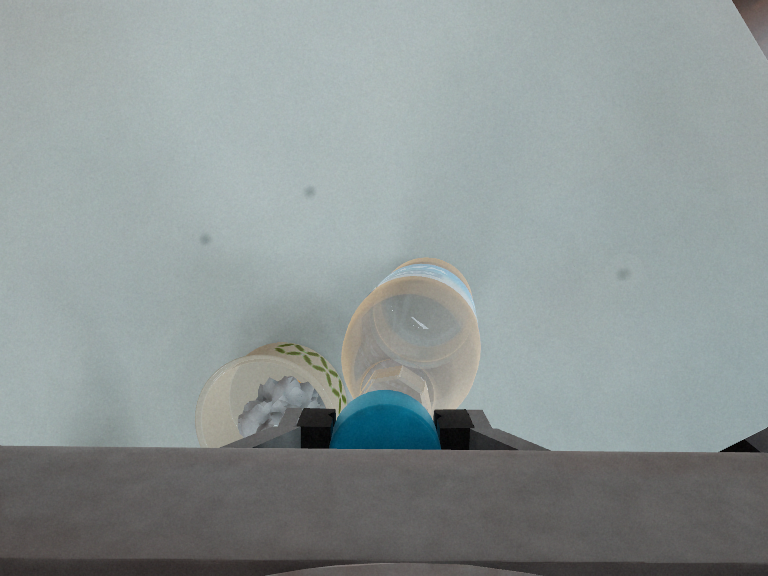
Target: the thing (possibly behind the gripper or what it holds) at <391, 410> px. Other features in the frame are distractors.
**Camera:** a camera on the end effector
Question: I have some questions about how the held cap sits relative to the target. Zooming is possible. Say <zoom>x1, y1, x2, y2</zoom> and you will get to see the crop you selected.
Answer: <zoom>280, 370, 470, 560</zoom>
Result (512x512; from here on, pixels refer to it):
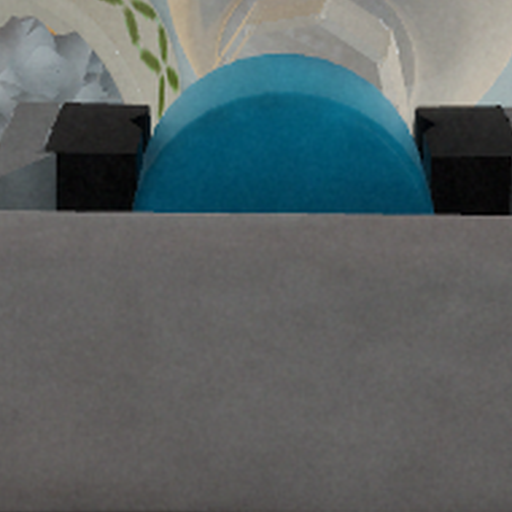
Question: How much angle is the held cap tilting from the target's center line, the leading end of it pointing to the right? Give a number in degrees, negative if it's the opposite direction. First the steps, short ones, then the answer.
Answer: Leading end at x=281, y=185
10 mm back along its center line: x=282, y=224
If it were straight, that would be at x=268, y=226
The difference has a component of 12.7 px to the right
At about 9.75 px/mm, that's 12.7 / 9.75 = 1.3 mm
Its tail end leans asin(1.3 / 10) = 7° that way, so its leading end points to the left
So: -7
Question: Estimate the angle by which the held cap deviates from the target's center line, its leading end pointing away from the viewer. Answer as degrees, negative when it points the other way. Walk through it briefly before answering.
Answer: If it were straight, the held cap would be seen about 26° from end-on
It's seen about 23° from end-on
Its tail end leans 26 - 23 = 3° toward the viewer, so its leading end points away from the viewer
So: 3
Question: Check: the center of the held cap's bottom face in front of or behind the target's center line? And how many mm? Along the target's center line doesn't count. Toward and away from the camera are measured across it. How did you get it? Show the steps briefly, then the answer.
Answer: Leading end at x=281, y=185, target at x=301, y=109
Gap along the axis ≈ 22.2 mm
Pushed straight on, it lands at x=305, y=109
Its miss has a component of 1.1 px toward the viewer
Scale that way ≈ 7.54 px/mm
Offset = 1.1 / 7.54 = 0.1 mm
So: 0.1 mm in front
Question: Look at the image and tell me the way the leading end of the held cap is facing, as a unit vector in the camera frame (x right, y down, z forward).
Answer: [-0.01, -0.12, 0.99]
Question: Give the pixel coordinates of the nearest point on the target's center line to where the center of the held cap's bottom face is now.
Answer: x=277, y=185
